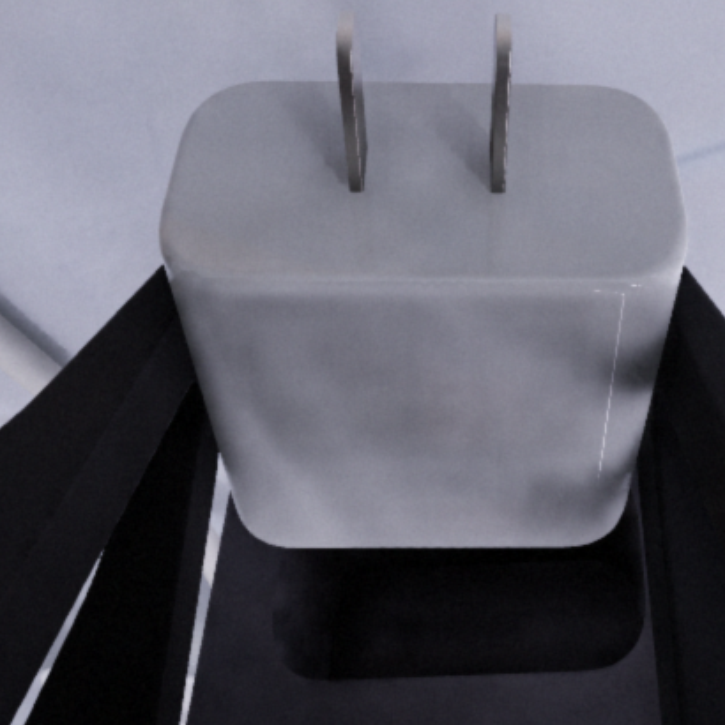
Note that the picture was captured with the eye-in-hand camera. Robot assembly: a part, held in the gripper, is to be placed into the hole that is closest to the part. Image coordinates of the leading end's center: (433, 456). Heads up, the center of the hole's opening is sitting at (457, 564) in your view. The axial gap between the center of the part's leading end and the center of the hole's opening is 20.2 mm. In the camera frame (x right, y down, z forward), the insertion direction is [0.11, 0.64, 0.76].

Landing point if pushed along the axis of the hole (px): (455, 532)

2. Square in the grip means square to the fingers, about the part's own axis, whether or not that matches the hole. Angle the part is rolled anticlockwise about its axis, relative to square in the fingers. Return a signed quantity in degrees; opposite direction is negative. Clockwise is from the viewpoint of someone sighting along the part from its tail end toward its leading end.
1

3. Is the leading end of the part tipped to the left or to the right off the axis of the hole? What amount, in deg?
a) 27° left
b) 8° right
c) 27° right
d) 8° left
d

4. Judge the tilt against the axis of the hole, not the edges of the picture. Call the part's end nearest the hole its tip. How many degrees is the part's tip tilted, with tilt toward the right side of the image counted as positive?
-8°
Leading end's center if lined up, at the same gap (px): (435, 490)
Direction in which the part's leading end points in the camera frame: [-0.03, 0.65, 0.75]

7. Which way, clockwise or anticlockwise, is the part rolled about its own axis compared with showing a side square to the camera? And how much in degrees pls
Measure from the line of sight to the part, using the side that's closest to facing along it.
2° clockwise
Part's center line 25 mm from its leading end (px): (430, 331)

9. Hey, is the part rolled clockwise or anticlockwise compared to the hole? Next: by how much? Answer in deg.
2° anticlockwise

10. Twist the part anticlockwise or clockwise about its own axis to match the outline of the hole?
Clockwise

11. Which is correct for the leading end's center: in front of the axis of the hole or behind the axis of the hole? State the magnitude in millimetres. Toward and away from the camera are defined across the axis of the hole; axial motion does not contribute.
4.9 mm behind

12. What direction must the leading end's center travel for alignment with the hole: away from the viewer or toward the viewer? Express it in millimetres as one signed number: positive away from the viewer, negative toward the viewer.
-4.9
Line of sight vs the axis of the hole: 27°
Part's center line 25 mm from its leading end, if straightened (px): (398, 335)
